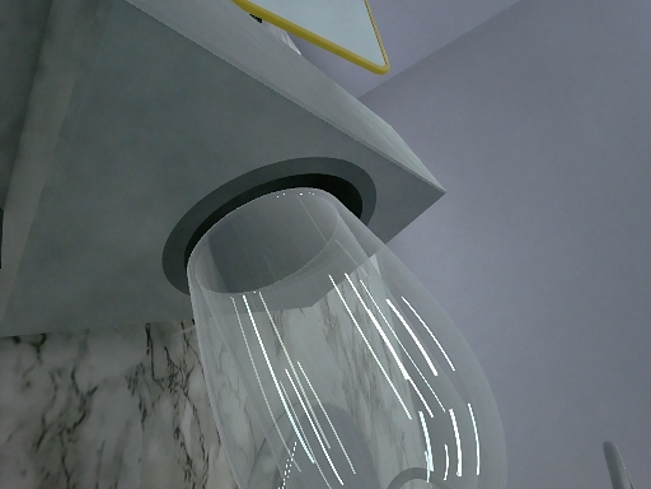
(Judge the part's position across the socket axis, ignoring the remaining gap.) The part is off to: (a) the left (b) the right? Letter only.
a
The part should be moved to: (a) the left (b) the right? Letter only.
b
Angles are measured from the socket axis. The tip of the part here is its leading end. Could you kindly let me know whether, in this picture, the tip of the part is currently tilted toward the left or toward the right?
The tip is tilted toward the left.
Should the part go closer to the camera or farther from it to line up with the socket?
Farther
